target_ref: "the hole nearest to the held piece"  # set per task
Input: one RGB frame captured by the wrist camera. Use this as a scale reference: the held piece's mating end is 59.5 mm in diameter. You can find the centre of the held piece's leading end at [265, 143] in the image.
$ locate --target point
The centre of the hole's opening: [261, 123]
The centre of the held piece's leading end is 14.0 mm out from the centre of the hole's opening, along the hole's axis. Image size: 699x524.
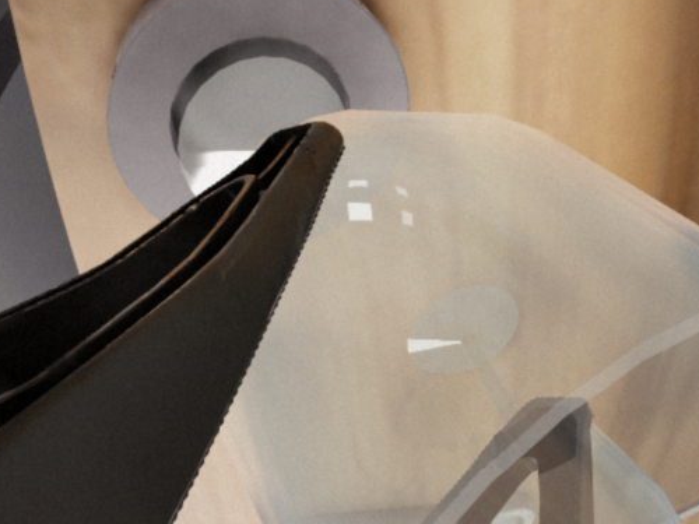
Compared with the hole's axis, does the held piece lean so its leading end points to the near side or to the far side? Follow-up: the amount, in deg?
far side, 11 degrees

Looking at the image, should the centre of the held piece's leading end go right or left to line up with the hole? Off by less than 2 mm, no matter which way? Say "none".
none

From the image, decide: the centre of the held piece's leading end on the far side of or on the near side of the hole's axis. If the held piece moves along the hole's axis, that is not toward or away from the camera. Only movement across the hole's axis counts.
far side

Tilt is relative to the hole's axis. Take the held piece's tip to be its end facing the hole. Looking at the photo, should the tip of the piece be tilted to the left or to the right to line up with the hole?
To the right.

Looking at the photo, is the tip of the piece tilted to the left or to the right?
To the left.
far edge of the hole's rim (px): [281, 199]
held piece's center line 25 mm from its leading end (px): [281, 161]
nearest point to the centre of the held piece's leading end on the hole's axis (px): [266, 140]
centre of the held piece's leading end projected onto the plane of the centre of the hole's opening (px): [261, 126]
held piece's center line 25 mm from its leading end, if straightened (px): [275, 178]
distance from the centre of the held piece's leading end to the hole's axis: 1 mm
